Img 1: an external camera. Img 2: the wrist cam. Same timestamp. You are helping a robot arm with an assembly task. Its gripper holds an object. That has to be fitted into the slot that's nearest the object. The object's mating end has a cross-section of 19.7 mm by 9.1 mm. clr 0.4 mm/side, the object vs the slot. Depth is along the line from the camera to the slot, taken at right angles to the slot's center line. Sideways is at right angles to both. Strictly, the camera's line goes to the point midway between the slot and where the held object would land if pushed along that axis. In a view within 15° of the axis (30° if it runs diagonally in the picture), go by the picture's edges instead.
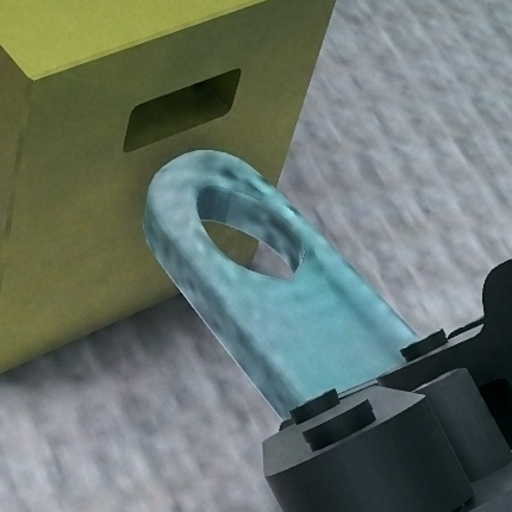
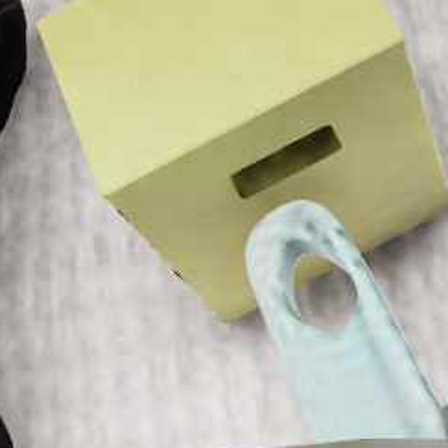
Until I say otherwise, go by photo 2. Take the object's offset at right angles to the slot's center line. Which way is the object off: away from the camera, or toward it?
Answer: away

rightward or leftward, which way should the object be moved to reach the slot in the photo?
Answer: rightward

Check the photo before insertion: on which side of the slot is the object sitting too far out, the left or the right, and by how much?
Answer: The left, 4.6 mm

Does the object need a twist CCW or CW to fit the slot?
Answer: It needs a 3° twist CW.

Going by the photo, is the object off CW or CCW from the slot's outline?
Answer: It's off 3° CCW.

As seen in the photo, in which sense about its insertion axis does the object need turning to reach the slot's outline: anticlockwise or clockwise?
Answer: clockwise
